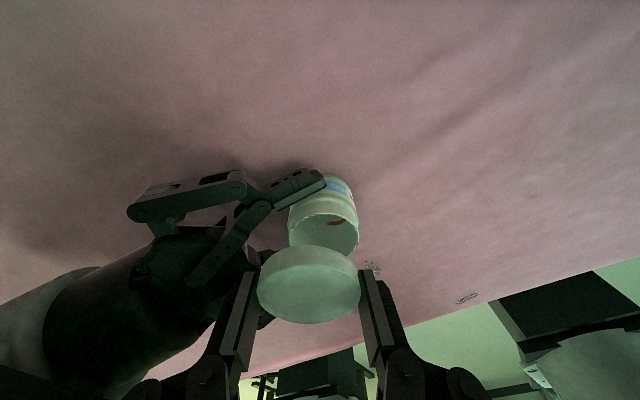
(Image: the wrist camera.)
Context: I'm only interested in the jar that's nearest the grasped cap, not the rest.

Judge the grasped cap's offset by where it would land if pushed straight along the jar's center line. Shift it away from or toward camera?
Toward
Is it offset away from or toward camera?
Away
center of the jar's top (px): (323, 240)
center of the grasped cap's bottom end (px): (309, 276)
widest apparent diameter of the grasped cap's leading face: 96 px
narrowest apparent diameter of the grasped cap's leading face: 60 px
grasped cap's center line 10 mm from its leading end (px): (308, 293)
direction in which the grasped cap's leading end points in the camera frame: [-0.02, -0.56, 0.83]
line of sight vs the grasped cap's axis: 54°
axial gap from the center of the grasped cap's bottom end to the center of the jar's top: 21.5 mm
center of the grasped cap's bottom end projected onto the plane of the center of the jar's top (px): (310, 248)
